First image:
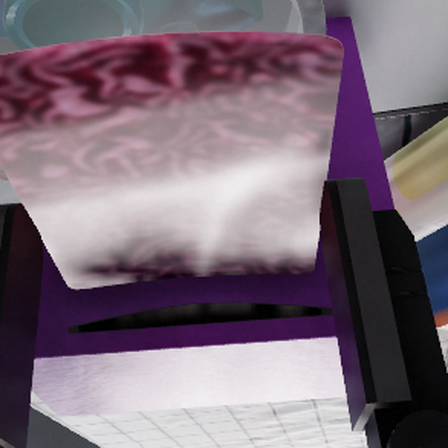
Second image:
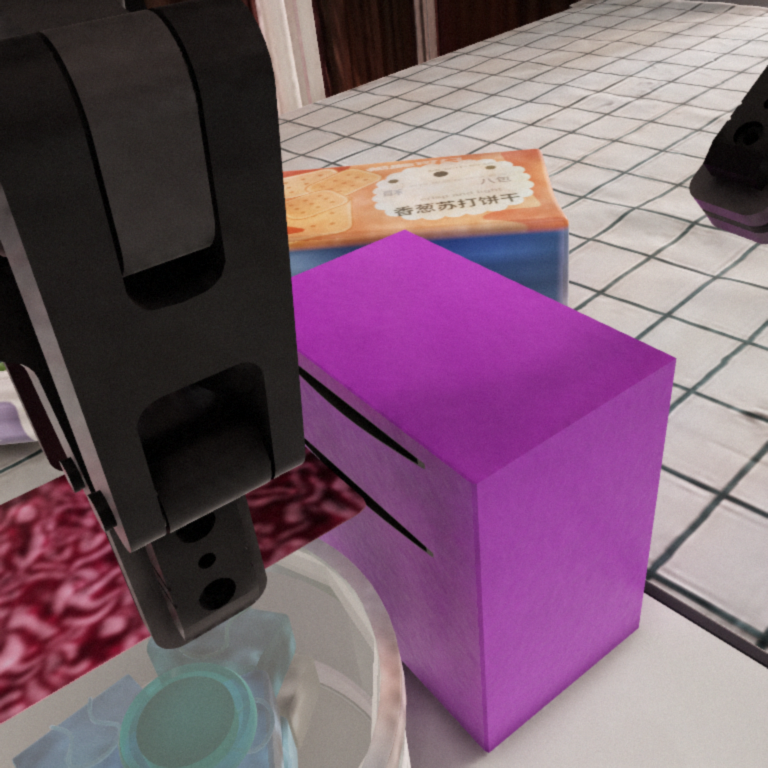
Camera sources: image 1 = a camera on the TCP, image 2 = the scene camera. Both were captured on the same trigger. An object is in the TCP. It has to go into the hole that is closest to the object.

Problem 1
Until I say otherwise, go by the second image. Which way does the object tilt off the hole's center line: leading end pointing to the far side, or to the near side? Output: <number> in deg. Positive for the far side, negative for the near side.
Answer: -1

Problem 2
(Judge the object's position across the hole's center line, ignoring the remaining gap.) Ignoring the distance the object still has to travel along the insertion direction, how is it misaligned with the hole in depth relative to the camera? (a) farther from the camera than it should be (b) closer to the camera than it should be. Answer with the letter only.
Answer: a

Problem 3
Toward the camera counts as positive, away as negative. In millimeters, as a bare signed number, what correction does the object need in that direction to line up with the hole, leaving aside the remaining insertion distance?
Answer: 2.1

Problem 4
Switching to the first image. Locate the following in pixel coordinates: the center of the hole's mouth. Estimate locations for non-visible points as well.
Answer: (199, 313)

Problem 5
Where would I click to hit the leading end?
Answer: (191, 279)

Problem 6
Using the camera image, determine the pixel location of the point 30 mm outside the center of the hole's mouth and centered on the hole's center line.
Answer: (188, 266)

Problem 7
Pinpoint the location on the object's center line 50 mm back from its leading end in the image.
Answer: (170, 171)

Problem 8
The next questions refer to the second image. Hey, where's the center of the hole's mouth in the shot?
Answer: (341, 406)

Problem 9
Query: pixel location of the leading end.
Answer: (303, 442)

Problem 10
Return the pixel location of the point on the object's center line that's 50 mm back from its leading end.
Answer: (97, 553)

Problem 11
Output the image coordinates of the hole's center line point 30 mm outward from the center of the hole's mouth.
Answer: (229, 464)

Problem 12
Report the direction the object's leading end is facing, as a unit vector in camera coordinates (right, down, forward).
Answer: [0.80, -0.43, 0.41]

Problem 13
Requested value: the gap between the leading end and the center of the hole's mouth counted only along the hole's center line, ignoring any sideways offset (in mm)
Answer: 11.9 mm

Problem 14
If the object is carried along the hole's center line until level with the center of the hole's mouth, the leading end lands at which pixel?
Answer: (345, 420)

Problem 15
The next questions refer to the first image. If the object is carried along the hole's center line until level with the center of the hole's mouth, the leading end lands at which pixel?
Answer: (195, 297)
